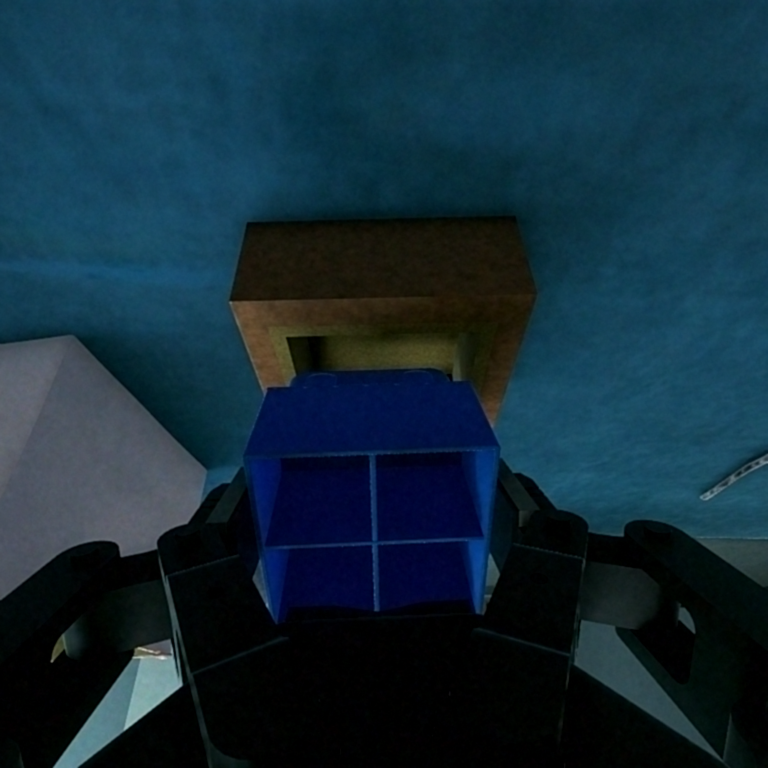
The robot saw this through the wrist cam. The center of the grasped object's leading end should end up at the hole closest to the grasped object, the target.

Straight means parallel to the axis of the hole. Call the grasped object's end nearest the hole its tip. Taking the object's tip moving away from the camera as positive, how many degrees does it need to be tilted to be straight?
-28.1°
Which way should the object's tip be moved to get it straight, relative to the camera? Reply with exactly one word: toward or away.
toward
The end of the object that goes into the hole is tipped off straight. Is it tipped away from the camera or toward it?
away
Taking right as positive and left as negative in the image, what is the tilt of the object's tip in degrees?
-1.6°
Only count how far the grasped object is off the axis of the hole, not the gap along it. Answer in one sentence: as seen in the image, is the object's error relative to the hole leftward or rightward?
Its error is leftward.
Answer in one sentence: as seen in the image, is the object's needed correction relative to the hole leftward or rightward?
Its needed correction is rightward.
